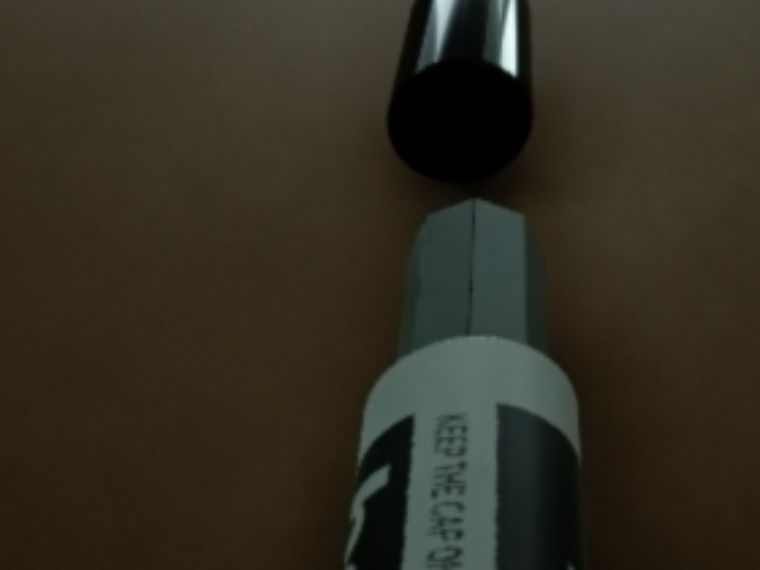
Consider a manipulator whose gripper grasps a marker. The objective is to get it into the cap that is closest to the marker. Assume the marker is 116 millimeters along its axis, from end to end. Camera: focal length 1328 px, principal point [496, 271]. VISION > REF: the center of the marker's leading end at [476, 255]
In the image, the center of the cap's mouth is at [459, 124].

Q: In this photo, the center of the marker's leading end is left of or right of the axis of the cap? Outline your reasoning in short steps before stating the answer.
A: Leading end at [476, 255], cap at [459, 124]
Gap along the axis ≈ 26.6 mm
Pushed straight in, it lands at [487, 112]
Its miss has a component of 26.6 px right
Scale that way ≈ 8.57 px/mm
Offset = 26.6 / 8.57 = 3.1 mm
Answer: Right
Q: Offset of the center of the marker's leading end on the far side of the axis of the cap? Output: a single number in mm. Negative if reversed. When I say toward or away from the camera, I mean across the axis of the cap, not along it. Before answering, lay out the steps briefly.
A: Leading end at [476, 255], cap at [459, 124]
Gap along the axis ≈ 26.6 mm
Pushed straight in, it lands at [487, 112]
Its miss has a component of 14.6 px towards the camera
Scale that way ≈ 7.22 px/mm
Offset = 14.6 / 7.22 = 2.0 mm
Answer: -2.0
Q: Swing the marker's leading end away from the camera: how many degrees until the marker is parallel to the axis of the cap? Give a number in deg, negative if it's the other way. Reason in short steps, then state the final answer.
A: If it were straight, the marker would be seen about 39° from end-on
It's seen about 34° from end-on
Its tail end leans 39 - 34 = 5° towards the camera, so its leading end points away from the camera
Answer: -5
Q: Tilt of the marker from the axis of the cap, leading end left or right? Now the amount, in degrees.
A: Left, 1°
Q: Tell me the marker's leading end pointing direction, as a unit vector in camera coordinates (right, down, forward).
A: [0.01, -0.57, 0.82]
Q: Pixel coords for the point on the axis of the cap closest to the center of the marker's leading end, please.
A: [444, 268]
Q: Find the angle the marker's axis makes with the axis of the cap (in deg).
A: 5°
